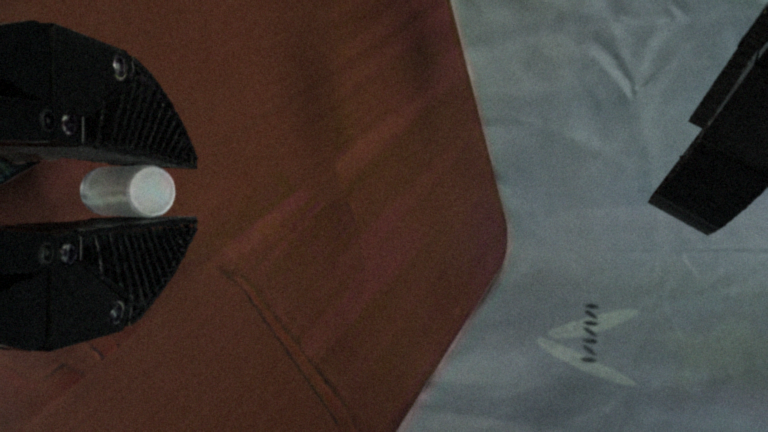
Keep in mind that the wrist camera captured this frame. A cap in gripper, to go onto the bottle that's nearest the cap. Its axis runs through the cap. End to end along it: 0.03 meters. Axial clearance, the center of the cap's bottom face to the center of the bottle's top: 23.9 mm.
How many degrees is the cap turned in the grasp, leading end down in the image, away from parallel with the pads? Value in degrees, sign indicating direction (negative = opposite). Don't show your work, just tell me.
0
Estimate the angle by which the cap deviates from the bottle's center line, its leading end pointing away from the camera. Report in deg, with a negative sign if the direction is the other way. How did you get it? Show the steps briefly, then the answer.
If it were straight, the cap would be seen about 28° from end-on
It's seen about 25° from end-on
Its tail end leans 28 - 25 = 3° toward the camera, so its leading end points away from the camera
=> 3
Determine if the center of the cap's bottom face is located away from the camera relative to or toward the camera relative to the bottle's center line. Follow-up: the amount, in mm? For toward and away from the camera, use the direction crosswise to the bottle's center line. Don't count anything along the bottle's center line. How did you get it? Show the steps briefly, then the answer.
Leading end at [105, 191], bottle at [50, 143]
Gap along the axis ≈ 23.9 mm
Pushed straight on, it lands at [70, 191]
Its miss has a component of 14.4 px away from the camera
Scale that way ≈ 2.95 px/mm
Offset = 14.4 / 2.95 = 4.9 mm
=> 4.9 mm away
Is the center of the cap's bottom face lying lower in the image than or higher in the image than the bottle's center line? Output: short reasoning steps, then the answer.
Leading end at [105, 191], bottle at [50, 143]
Gap along the axis ≈ 23.9 mm
Pushed straight on, it lands at [70, 191]
Its miss has a component of 48.9 px down in the image
Scale that way ≈ 2.87 px/mm
Offset = 48.9 / 2.87 = 17.0 mm
=> lower
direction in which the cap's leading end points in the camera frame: [-0.78, -0.03, 0.63]
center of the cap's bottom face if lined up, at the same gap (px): [85, 139]
